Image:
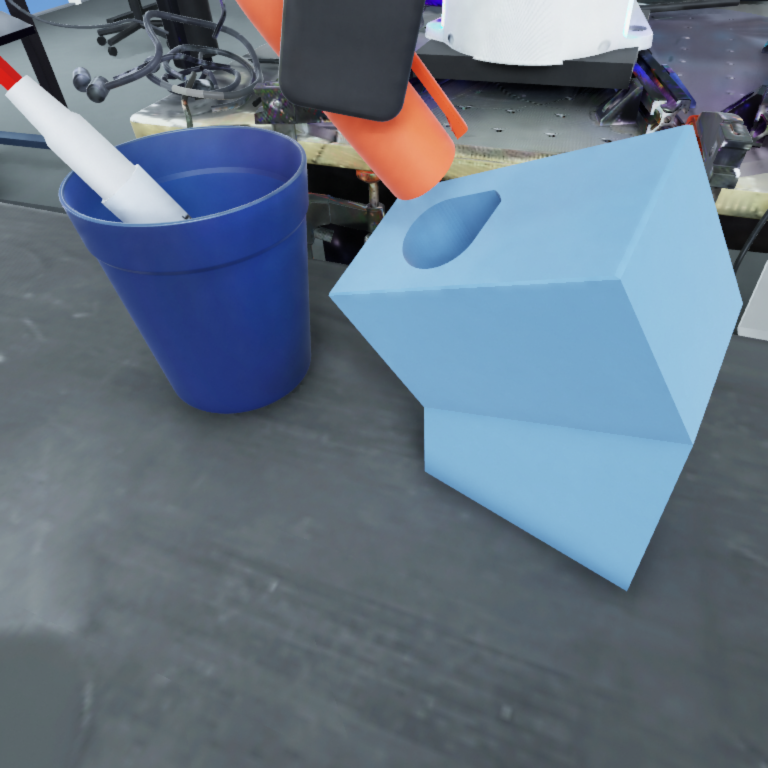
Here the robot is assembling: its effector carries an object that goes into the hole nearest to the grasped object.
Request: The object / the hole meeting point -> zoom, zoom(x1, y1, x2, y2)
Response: zoom(360, 80, 610, 330)
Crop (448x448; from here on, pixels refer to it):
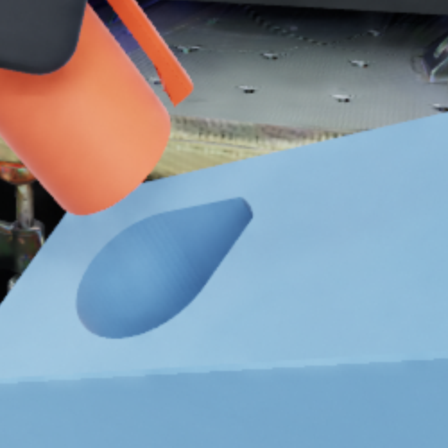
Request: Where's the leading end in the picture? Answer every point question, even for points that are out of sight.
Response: [119, 153]
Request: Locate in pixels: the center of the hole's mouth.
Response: [151, 266]
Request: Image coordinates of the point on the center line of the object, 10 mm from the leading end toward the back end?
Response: [66, 88]
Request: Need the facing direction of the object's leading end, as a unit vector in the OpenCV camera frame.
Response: [0.64, 0.54, 0.55]
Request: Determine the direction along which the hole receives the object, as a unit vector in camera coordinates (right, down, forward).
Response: [0.54, 0.61, 0.57]
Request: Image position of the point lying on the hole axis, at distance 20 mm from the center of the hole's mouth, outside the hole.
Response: [67, 135]
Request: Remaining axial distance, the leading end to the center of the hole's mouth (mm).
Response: 14 mm
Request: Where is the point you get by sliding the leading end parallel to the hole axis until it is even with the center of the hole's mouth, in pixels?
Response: [173, 243]
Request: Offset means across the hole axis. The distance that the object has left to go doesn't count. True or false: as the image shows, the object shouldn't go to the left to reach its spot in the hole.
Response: False
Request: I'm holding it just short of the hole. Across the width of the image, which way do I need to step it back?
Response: To the left.
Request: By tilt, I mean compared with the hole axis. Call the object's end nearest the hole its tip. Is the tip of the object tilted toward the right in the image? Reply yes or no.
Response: yes
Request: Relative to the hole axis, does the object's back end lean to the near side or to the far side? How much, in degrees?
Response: Near side, 1°
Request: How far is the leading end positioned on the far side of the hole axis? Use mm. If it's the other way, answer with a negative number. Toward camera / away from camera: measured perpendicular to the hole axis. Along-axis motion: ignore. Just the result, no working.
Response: 2
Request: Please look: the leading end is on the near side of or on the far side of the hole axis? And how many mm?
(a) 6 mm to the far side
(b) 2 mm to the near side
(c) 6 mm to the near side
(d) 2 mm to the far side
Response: d
